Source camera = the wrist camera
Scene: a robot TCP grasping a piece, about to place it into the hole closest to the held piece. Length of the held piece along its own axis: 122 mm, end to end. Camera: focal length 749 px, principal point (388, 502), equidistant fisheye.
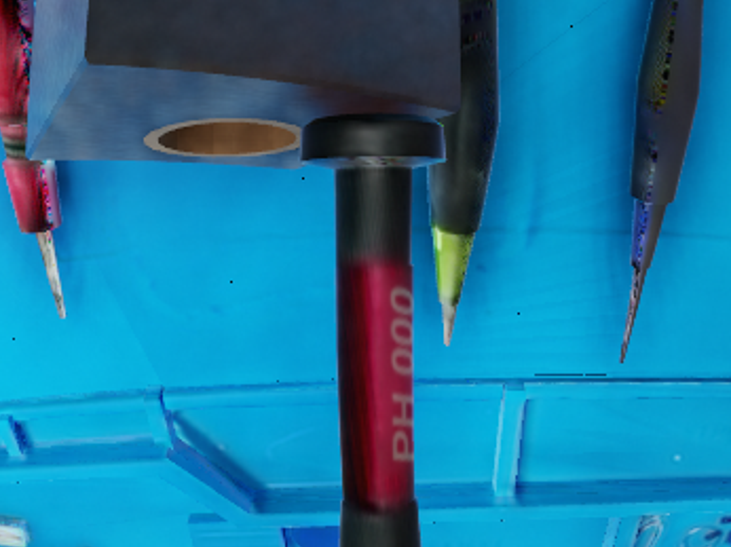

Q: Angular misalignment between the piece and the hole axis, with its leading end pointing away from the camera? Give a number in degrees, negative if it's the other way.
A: -9

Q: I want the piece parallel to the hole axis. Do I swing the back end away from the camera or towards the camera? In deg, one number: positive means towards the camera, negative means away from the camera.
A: 9

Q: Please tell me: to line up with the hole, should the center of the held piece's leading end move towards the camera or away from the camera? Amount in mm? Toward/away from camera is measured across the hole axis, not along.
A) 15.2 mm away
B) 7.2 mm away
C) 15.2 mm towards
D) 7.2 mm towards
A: A

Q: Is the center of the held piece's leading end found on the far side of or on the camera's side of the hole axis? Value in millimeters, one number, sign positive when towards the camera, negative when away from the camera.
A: 15.2

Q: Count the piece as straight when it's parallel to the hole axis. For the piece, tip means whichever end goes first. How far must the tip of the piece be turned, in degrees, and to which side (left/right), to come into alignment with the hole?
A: 2 degrees, right

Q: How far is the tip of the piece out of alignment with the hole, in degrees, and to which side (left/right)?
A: 2 degrees, left
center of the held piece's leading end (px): (371, 119)
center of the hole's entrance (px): (227, 139)
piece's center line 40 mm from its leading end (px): (379, 487)
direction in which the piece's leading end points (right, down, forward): [-0.02, -0.92, -0.39]
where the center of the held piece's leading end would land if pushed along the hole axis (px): (371, 103)
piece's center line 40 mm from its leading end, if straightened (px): (373, 504)
